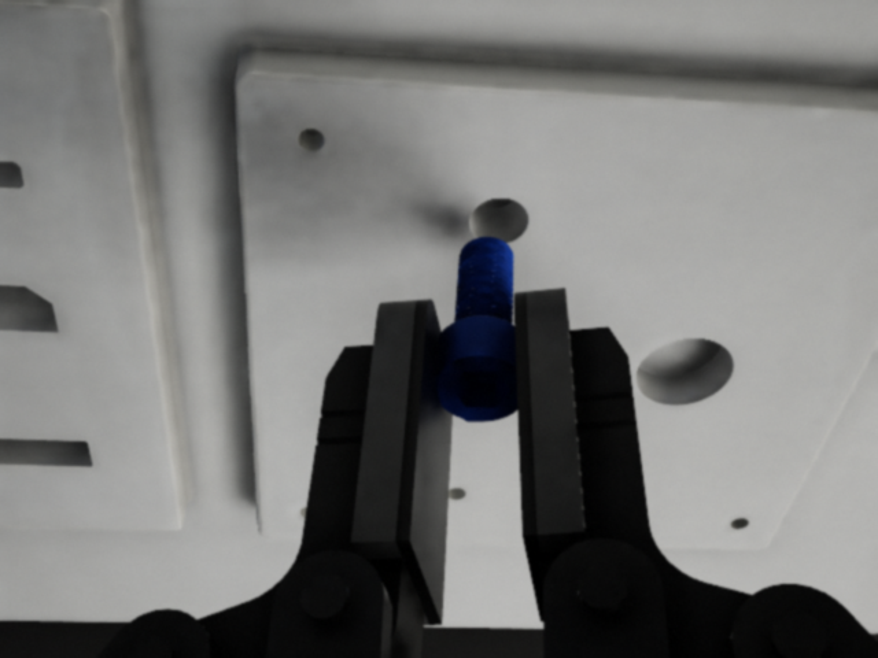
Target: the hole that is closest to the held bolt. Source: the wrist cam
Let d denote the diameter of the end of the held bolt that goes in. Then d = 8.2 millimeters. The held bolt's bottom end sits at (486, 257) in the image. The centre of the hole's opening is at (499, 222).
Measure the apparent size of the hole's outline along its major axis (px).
58
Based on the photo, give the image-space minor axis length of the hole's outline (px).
45
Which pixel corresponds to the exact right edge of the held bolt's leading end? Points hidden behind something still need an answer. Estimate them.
(513, 255)
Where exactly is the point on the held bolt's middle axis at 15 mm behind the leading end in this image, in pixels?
(483, 323)
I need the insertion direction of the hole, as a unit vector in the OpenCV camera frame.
[-0.03, -0.70, 0.72]
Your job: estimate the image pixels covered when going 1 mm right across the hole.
6.5
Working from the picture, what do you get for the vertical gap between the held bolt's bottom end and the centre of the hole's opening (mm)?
6
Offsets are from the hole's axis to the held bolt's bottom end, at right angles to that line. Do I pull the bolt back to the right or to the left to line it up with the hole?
right
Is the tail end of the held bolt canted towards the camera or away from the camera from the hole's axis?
towards
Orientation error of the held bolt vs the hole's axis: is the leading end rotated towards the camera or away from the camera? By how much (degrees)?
2 degrees away
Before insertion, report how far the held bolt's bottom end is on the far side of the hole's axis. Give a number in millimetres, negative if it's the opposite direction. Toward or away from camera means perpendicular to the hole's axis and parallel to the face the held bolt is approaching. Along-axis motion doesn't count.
2
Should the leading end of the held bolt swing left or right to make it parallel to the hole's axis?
left
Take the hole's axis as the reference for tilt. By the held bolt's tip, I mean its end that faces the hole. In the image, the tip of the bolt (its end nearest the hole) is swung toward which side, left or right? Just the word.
right
